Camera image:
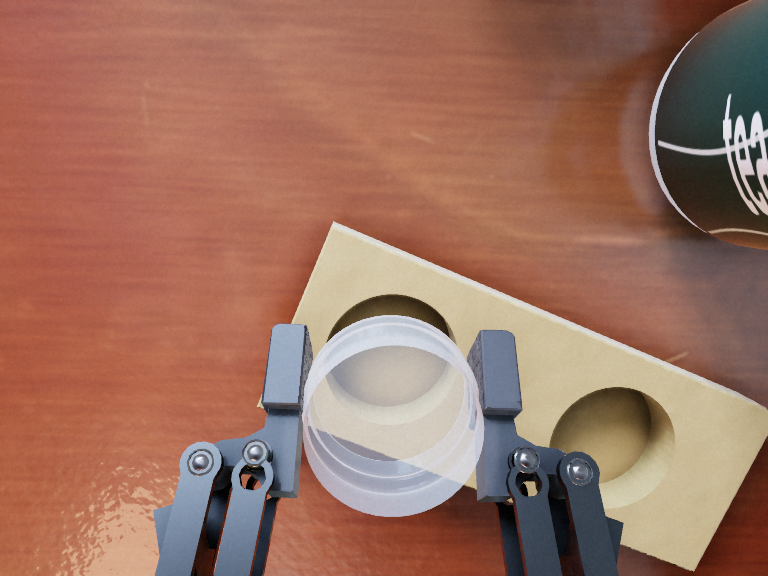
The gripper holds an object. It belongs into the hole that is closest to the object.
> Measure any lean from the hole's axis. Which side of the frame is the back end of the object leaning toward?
Left
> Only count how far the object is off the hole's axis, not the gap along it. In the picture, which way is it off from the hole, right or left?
left
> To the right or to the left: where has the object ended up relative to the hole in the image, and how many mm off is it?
To the left, 2.1 mm
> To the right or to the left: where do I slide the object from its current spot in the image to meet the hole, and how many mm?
To the right, 2.1 mm
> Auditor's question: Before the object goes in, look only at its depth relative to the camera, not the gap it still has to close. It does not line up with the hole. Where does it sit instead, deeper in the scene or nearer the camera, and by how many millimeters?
Nearer the camera, 3.5 mm
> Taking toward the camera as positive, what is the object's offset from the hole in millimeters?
3.5 mm
